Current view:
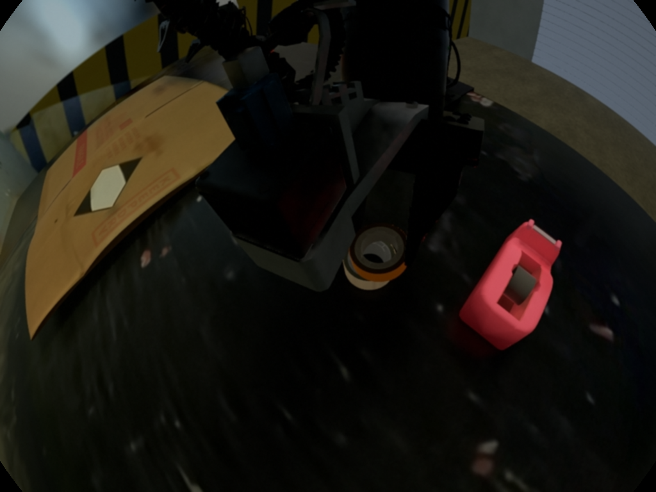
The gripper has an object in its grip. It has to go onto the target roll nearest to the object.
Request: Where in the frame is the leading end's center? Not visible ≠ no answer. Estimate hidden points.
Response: (380, 255)
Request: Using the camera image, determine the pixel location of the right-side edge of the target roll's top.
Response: (396, 257)
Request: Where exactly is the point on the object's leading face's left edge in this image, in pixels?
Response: (351, 256)
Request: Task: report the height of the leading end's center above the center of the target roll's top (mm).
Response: 12.9 mm
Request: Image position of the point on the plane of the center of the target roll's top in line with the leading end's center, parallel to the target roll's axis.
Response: (379, 263)
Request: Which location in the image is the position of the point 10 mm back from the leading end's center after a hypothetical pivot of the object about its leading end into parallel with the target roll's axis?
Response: (380, 248)
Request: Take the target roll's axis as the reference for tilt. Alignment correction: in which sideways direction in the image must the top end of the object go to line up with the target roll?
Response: Right
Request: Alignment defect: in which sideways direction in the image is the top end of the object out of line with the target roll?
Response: Left
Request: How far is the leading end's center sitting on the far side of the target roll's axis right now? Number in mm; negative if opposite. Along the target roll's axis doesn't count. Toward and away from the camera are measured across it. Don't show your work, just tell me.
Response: -5.8
